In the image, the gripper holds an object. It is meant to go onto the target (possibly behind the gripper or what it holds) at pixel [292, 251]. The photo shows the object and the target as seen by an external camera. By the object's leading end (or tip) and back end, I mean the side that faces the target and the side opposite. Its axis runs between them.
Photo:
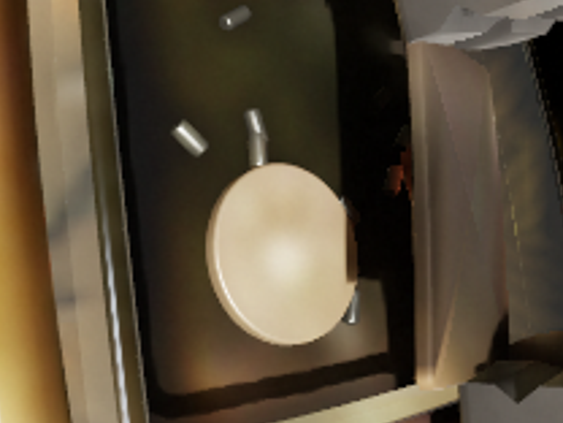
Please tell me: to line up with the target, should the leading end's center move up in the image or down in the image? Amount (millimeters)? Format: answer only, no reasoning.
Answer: 0.1 mm down
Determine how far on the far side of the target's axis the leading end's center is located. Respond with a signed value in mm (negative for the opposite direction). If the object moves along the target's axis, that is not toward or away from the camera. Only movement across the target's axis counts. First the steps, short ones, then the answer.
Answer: Leading end at (449, 209), target at (292, 251)
Gap along the axis ≈ 20.6 mm
Pushed straight on, it lands at (305, 247)
Its miss has a component of 13.8 px farther from the camera
Scale that way ≈ 7.04 px/mm
Offset = 13.8 / 7.04 = 2.0 mm
So: 2.0
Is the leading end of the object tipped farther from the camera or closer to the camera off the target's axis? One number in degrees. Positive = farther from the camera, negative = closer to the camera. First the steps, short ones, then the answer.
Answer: If it were straight, the object would be seen about 52° from end-on
It's seen about 64° from end-on
Its back end leans 64 - 52 = 12° farther from the camera, so its leading end points closer to the camera
So: -12
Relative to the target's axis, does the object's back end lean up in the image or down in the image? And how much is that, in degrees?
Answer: 6° down
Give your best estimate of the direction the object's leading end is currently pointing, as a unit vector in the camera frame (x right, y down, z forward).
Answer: [-0.69, 0.24, 0.69]
